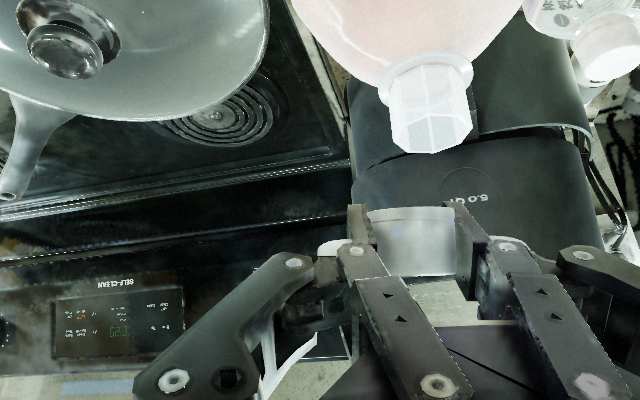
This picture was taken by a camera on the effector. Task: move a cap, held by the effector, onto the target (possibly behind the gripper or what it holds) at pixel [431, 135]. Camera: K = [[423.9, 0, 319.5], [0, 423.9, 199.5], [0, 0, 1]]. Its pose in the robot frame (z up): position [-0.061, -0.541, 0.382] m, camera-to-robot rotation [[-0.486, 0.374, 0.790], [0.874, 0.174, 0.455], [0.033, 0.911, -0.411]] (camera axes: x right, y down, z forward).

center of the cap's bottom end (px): [408, 211]
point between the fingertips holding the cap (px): [402, 226]
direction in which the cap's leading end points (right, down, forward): [-0.03, -0.99, 0.16]
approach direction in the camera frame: [-0.03, -0.91, 0.41]
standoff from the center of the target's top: 19.7 mm
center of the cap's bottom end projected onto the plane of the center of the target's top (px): [402, 164]
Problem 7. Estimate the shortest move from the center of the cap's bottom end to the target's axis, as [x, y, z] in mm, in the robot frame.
[-20.8, -4.3, 0.0]
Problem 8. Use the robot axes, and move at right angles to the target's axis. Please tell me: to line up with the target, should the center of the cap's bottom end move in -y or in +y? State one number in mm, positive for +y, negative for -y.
-4.3
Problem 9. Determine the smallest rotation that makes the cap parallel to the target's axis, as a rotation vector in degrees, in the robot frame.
[7, -13, 0]
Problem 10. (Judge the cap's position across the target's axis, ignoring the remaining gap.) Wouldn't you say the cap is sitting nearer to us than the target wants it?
No
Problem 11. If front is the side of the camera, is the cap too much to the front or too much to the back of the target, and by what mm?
Too much to the back, 17.8 mm.
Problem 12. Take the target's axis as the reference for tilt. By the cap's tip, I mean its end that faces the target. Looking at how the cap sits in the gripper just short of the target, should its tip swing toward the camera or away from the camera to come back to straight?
Its tip should swing 14° away from the camera.
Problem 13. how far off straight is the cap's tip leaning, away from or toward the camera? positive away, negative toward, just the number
-14°
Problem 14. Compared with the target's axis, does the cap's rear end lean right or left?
left
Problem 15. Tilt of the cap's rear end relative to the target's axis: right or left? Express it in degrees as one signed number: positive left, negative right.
4
